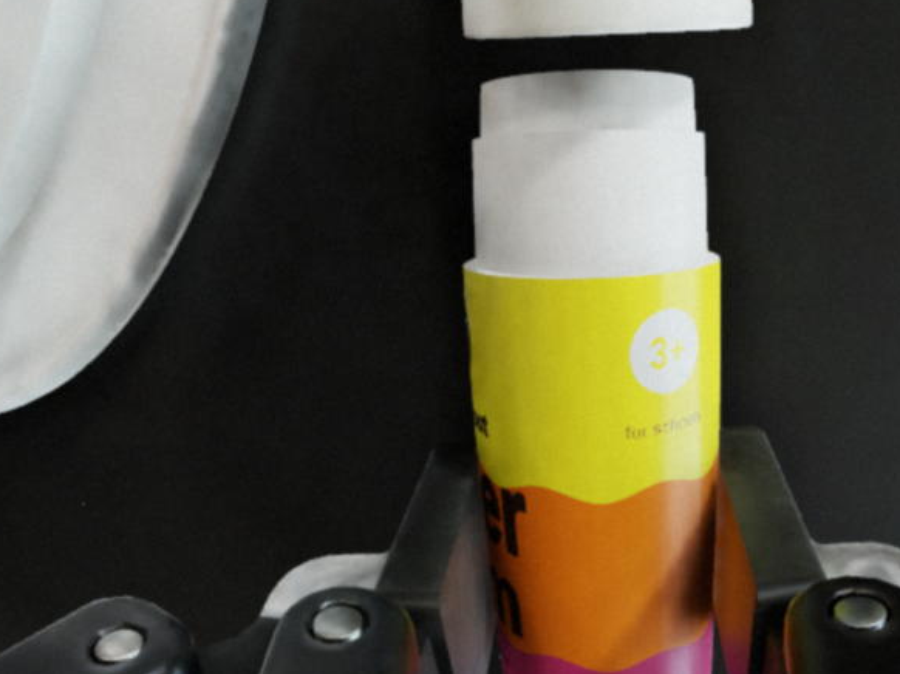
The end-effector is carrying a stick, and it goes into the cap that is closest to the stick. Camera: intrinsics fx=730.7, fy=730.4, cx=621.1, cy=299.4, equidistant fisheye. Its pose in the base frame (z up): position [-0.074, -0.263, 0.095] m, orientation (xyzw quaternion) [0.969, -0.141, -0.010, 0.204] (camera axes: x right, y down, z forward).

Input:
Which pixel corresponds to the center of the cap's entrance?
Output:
[607, 27]
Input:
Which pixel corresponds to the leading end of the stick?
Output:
[586, 79]
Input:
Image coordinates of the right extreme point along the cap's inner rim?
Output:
[739, 24]
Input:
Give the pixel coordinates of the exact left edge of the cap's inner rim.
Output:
[476, 35]
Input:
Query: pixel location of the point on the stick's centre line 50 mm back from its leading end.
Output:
[599, 493]
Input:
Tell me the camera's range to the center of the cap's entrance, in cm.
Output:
7.9 cm
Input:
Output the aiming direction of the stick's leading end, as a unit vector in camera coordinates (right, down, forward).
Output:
[-0.02, -0.98, -0.19]
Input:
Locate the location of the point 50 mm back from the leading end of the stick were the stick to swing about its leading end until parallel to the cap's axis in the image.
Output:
[606, 450]
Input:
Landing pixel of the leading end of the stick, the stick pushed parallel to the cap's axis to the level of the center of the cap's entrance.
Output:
[584, 26]
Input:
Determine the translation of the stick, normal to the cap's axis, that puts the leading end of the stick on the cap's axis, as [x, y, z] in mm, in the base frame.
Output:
[2.5, -0.6, 4.0]
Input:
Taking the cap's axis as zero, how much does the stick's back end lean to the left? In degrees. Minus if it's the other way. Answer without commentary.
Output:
1
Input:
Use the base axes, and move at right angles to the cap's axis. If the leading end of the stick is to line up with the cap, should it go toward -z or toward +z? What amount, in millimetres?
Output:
Unclear from this view: somewhere between 0.0 mm and 16.0 mm +z. A closer look or another angle would help.
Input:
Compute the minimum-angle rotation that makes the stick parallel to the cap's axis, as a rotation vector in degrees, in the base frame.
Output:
[13, -3, 1]
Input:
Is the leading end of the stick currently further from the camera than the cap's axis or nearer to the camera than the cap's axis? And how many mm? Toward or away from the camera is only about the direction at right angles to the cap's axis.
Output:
Hard to tell from this view: somewhere between 7.0 mm nearer and 10.0 mm further. A closer look or another angle would help.
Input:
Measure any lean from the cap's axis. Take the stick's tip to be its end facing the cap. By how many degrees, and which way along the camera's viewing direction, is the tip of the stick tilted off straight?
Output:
13° away from the camera
